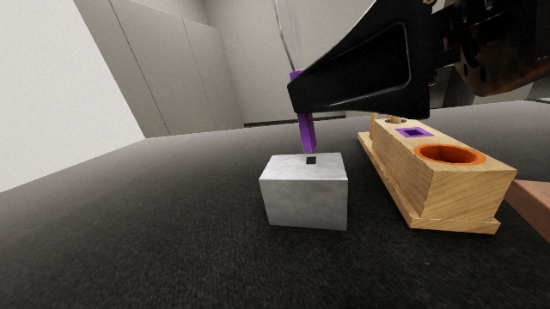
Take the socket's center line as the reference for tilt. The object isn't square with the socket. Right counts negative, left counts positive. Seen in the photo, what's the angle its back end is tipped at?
4°
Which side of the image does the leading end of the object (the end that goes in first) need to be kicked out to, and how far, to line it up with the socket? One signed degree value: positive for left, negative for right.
4°
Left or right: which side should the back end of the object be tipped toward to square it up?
Right
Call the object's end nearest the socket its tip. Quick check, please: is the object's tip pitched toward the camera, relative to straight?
Yes
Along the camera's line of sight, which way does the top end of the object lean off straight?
Away from the camera
